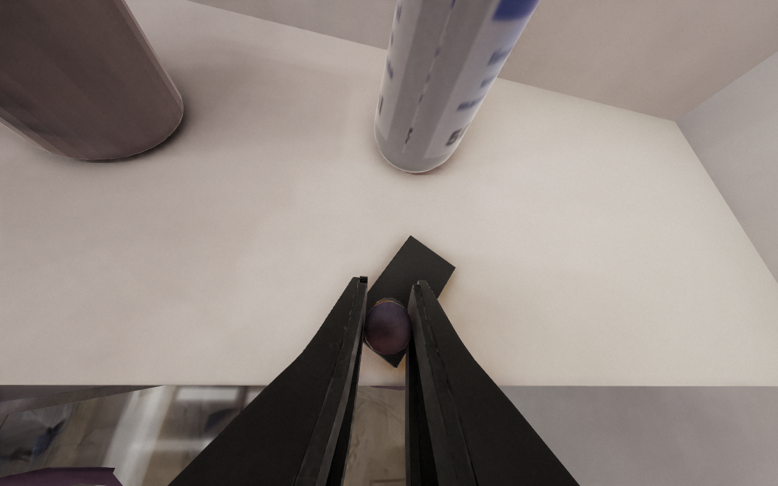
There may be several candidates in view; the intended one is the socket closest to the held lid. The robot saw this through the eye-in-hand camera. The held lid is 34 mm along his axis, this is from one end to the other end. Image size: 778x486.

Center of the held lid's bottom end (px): (383, 331)
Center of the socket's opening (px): (389, 317)
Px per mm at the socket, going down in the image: 2.3
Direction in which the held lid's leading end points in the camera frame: [-0.06, 0.37, 0.93]
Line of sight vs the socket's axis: 13.6 degrees
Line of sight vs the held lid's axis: 3.1 degrees
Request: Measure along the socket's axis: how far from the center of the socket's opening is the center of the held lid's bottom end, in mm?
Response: Can't tell exactly from nearly end-on: roughly 0 to 11 mm. A side view would settle it.
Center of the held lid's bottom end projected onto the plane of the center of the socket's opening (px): (380, 332)
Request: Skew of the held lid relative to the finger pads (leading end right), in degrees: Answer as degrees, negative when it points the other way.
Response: -0.6
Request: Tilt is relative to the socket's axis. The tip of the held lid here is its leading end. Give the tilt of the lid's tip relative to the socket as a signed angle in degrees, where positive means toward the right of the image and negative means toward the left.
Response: +8.0°
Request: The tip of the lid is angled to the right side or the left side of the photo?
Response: It is angled to the right side.
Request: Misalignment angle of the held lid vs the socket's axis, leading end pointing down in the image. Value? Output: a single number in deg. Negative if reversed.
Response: -2.3
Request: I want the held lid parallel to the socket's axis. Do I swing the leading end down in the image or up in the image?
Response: Down
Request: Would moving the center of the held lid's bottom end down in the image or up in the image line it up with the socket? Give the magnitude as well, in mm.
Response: Up, 7 mm
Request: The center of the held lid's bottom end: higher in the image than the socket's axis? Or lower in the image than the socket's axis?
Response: Lower
